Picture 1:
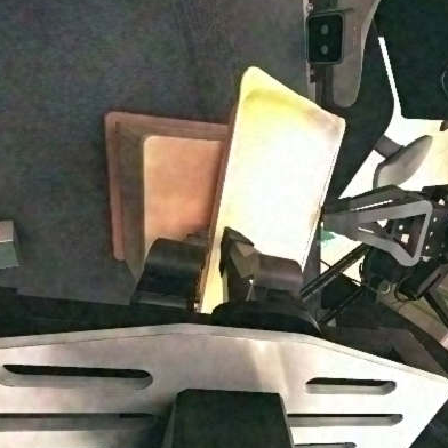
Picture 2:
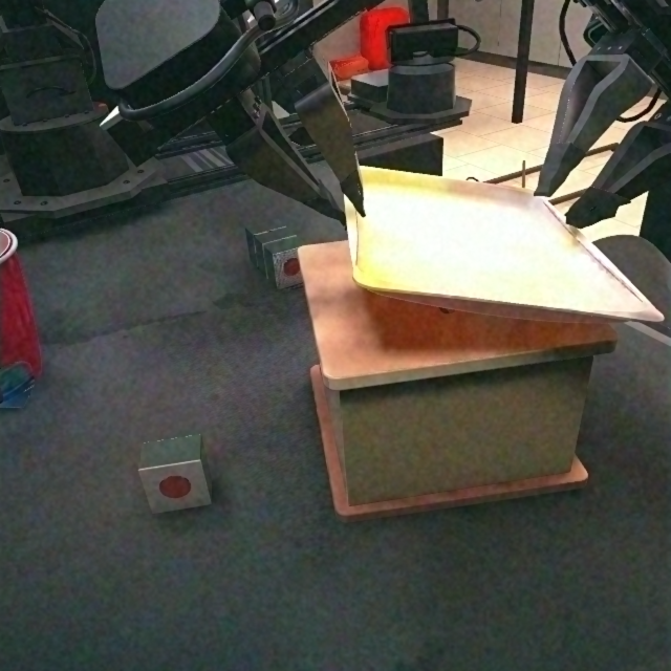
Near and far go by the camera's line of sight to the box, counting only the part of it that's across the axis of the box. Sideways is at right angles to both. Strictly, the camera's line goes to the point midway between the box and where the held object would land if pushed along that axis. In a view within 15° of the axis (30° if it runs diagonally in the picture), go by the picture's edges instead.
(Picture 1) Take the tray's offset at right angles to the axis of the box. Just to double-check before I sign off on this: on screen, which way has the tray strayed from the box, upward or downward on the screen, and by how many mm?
Upward, 18.1 mm
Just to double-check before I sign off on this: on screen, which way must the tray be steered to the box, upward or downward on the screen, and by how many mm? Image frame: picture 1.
Downward, 18.1 mm
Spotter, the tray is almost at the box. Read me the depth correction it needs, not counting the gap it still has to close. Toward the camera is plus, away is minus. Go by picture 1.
+9.8 mm
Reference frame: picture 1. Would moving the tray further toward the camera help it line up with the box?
Yes
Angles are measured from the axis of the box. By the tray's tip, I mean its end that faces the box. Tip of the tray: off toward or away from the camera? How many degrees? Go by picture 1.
Toward, 8°
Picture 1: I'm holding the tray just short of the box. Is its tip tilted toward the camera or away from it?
Toward the camera.
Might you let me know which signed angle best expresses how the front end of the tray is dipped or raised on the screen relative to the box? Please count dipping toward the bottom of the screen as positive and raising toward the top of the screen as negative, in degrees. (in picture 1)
+10°
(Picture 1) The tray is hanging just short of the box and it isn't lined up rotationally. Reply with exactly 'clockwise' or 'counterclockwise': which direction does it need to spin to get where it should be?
counterclockwise
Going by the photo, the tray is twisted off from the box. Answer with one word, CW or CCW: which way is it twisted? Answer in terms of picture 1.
CW
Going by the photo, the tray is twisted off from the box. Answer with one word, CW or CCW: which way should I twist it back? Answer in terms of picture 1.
CCW
